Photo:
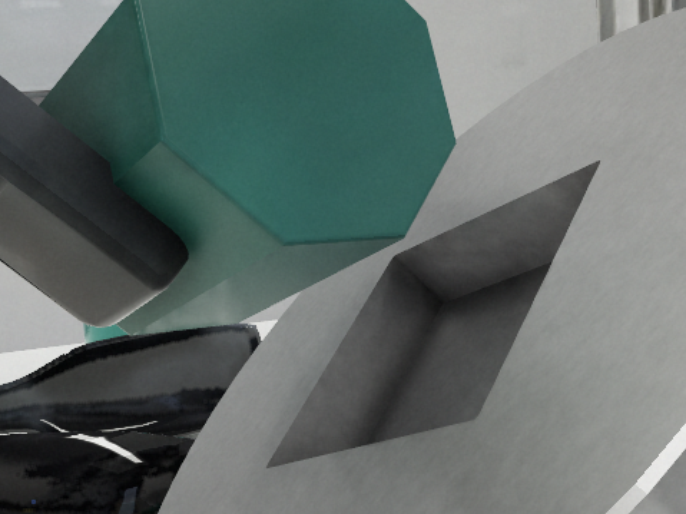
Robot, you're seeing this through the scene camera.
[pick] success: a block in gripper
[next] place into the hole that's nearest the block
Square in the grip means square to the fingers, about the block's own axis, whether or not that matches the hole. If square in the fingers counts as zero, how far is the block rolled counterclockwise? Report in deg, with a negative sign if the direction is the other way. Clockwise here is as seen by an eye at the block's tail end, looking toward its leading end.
1
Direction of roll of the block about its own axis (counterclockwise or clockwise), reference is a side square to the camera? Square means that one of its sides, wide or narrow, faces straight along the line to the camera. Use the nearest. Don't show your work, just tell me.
Counterclockwise
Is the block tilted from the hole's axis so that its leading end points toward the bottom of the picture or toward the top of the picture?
Up
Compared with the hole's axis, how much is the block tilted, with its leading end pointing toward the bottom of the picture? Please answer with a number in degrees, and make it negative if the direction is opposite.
-2
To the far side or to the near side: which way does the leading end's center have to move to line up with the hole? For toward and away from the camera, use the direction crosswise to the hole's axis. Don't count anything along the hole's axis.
Near side
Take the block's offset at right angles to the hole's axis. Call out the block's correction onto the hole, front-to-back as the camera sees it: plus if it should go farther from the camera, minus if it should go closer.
-11.1 mm
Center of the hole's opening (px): [426, 320]
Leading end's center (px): [337, 241]
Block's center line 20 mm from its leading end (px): [218, 137]
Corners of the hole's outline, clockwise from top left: [393, 256], [601, 158], [476, 419], [264, 468]
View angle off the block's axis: 75°
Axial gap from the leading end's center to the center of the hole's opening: 12.1 mm
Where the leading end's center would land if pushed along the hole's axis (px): [402, 301]
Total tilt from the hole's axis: 2°
